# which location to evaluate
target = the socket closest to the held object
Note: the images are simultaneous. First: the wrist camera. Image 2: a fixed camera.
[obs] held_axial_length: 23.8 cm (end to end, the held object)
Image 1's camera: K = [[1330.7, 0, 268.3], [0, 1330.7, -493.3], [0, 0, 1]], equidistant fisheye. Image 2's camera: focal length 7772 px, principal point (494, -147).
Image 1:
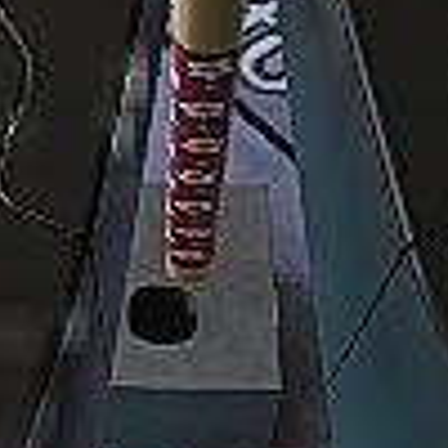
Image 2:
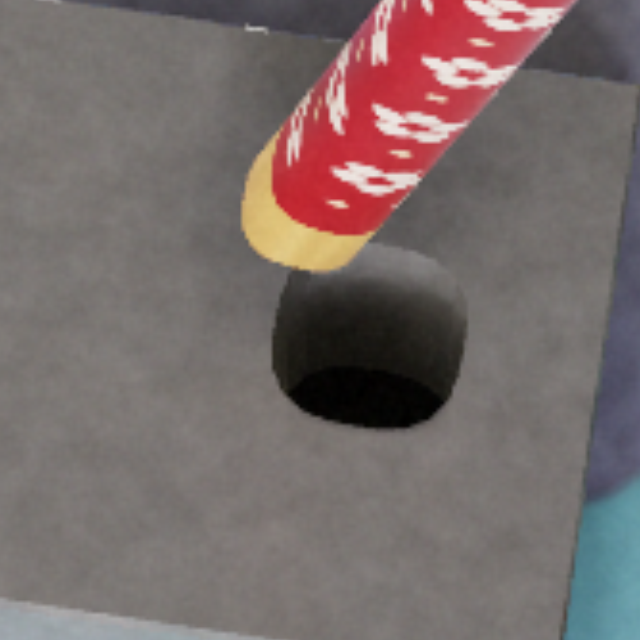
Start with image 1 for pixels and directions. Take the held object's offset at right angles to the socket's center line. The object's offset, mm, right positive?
3.8 mm
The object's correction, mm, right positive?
-3.8 mm
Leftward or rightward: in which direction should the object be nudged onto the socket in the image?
Leftward
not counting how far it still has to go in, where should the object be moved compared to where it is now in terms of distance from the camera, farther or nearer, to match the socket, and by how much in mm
nearer, 5.2 mm
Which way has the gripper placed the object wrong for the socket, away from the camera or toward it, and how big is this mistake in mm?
Away from the camera, 5.2 mm.
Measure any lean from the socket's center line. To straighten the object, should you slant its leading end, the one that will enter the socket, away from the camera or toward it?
toward
